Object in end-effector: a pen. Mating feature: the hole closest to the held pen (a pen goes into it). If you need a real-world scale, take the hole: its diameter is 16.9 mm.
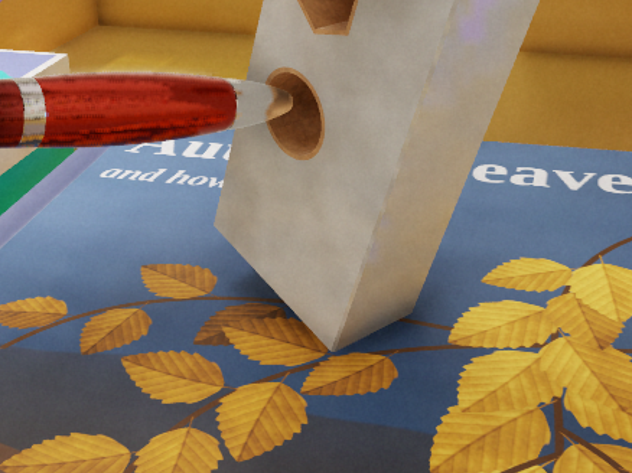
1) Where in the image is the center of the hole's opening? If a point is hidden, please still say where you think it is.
(292, 114)

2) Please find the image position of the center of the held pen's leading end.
(288, 101)

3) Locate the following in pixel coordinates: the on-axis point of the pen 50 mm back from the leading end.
(49, 112)

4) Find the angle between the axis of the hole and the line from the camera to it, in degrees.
52.9°

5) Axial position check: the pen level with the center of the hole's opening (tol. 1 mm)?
Yes

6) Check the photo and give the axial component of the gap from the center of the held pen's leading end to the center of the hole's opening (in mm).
0.6 mm

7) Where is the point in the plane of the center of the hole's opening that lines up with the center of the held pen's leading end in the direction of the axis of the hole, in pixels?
(290, 100)

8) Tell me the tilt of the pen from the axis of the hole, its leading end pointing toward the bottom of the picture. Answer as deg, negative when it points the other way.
11.9

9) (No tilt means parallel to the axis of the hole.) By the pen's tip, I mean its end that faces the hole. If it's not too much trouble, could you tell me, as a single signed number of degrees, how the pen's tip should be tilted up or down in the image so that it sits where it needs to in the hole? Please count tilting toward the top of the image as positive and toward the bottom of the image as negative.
+11.9°

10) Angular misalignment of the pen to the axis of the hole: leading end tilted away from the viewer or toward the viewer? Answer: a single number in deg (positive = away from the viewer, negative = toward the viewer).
-0.8

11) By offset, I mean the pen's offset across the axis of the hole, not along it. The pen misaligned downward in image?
No
